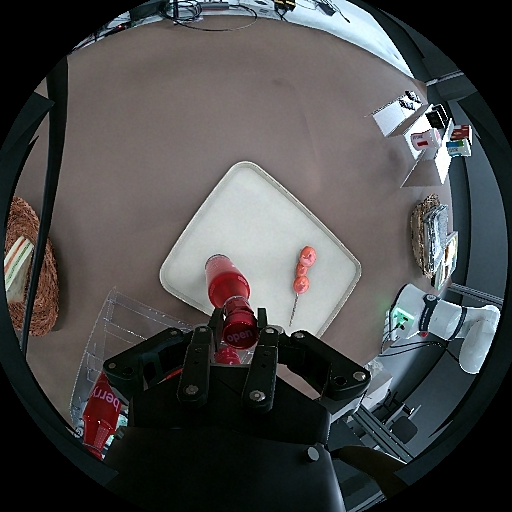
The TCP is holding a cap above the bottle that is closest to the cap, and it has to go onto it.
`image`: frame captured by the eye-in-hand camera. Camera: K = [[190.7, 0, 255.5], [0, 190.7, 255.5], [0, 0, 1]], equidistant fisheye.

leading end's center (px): [240, 325]
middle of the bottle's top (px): [240, 317]
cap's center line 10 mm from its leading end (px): [240, 331]
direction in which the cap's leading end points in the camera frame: [-0.02, -0.16, 0.99]
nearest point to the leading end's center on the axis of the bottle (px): [242, 320]
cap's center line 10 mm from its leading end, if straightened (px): [243, 331]
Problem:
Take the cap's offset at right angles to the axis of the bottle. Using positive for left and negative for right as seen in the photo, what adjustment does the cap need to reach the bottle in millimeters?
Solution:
-3 mm
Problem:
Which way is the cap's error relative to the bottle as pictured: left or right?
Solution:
Left
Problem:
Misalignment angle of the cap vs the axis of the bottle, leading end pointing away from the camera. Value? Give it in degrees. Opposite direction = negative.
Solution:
6
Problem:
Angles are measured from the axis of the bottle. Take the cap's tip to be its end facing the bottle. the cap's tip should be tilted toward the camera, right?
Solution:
yes
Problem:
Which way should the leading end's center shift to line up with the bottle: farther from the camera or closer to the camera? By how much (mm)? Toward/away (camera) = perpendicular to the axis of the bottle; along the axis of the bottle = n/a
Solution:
4 mm closer
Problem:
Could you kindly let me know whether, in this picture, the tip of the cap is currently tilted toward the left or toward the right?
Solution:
The tip is tilted toward the right.
